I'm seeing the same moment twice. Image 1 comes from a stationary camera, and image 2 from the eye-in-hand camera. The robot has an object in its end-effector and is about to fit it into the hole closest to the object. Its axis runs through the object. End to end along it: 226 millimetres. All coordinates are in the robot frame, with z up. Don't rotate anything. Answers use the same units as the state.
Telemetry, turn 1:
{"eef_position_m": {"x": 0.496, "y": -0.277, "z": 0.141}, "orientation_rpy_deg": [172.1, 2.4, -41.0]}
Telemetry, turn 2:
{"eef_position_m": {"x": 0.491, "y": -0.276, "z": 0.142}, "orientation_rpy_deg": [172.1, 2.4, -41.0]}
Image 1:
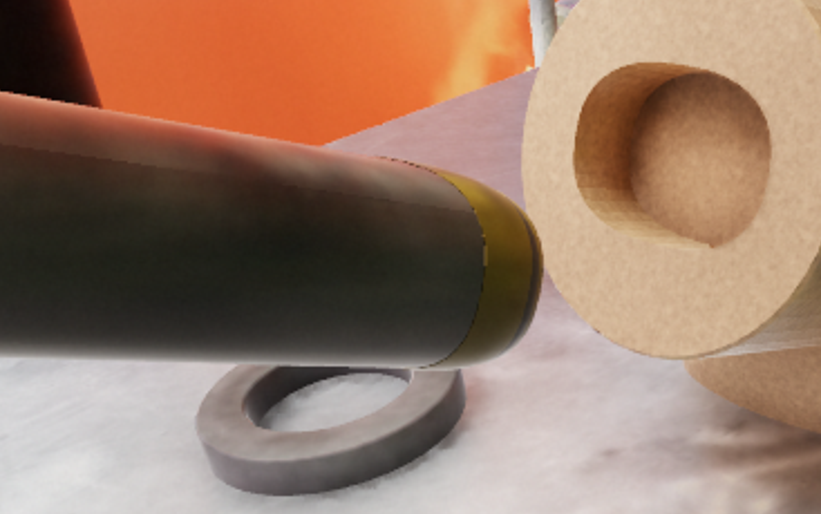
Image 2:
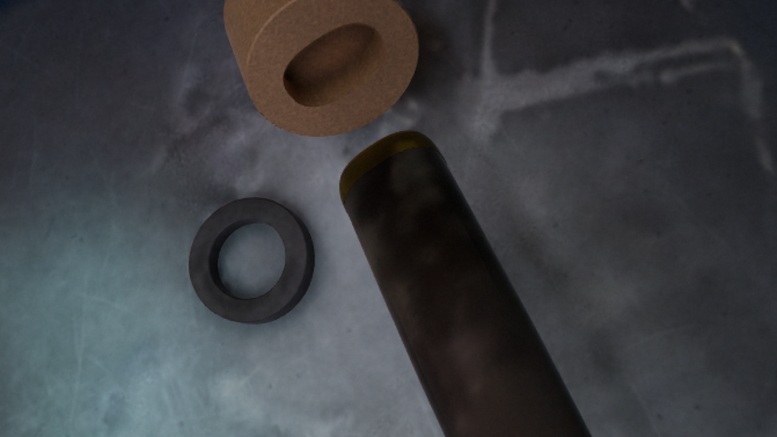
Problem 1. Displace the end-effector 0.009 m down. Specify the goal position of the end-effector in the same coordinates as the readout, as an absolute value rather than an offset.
{"x": 0.491, "y": -0.276, "z": 0.133}
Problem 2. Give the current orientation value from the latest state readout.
[172.1, 2.4, -41.0]
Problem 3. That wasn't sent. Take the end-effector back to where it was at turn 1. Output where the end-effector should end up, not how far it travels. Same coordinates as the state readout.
{"x": 0.496, "y": -0.277, "z": 0.141}
